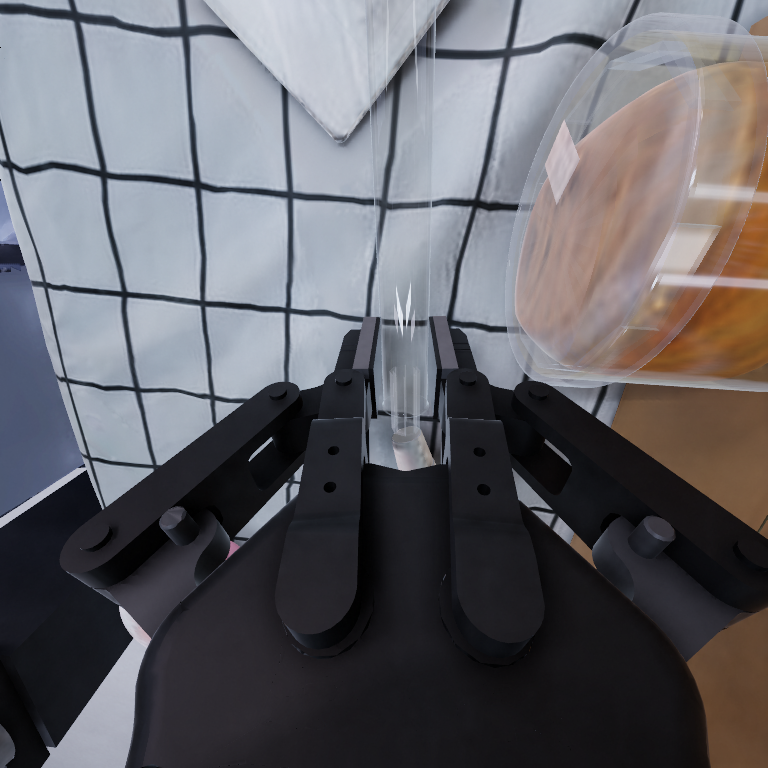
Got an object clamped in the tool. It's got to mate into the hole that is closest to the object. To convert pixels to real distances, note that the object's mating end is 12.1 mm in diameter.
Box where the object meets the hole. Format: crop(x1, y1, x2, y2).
crop(320, 320, 460, 460)
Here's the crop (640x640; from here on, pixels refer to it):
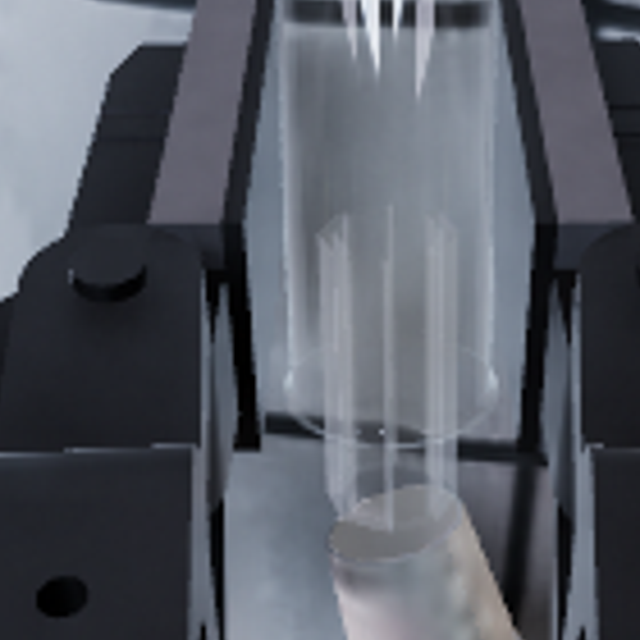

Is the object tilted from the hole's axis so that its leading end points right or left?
left

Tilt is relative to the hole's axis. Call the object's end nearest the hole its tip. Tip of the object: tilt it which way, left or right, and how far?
14° to the right

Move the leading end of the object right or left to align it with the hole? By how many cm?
left, 0.07 cm

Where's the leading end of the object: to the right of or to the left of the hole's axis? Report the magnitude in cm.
right, 0.07 cm

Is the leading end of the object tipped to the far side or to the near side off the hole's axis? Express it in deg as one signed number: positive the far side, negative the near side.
+8

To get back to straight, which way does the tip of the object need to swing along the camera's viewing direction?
Toward the camera

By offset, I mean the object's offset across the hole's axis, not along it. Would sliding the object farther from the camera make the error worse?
No
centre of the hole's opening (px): (393, 522)
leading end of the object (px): (391, 493)
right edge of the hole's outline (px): (455, 503)
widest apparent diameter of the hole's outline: 129 px
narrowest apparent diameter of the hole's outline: 63 px
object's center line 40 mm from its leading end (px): (386, 123)
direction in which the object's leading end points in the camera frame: [0.04, 0.88, 0.46]
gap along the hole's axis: 0.43 cm
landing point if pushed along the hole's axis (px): (403, 529)
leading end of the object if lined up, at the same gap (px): (382, 487)
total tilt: 16°
